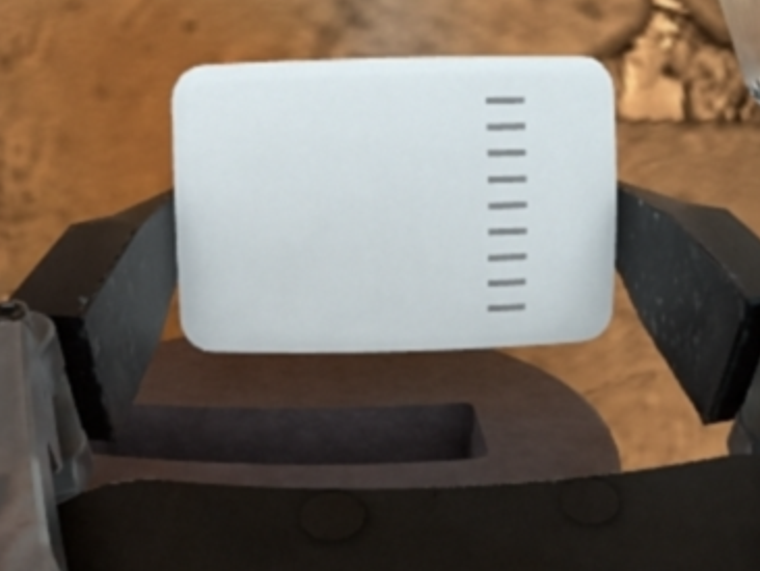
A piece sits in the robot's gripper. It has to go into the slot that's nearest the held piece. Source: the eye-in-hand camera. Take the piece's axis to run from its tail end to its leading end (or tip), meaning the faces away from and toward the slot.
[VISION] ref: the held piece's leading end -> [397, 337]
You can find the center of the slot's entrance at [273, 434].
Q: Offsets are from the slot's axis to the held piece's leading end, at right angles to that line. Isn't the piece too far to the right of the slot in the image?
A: Yes
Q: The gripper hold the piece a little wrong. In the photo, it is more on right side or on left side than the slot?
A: Right side
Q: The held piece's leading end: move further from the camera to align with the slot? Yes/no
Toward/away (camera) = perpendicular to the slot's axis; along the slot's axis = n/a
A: No
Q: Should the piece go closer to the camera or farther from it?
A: Closer
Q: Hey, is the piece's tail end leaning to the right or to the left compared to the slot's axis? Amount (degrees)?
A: 1° right
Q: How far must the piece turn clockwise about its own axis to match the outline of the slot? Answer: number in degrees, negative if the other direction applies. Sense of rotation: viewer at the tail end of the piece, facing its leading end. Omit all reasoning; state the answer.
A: +1
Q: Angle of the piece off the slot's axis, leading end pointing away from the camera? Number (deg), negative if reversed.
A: -4
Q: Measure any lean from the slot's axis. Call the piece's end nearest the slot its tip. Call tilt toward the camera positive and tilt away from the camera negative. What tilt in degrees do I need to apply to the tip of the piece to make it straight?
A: -4°
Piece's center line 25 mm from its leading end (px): [397, 208]
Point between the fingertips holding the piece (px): [392, 183]
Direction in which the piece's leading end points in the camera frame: [0.03, 1.00, 0.03]
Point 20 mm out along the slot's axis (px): [267, 341]
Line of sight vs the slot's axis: 61°
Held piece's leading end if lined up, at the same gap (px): [267, 349]
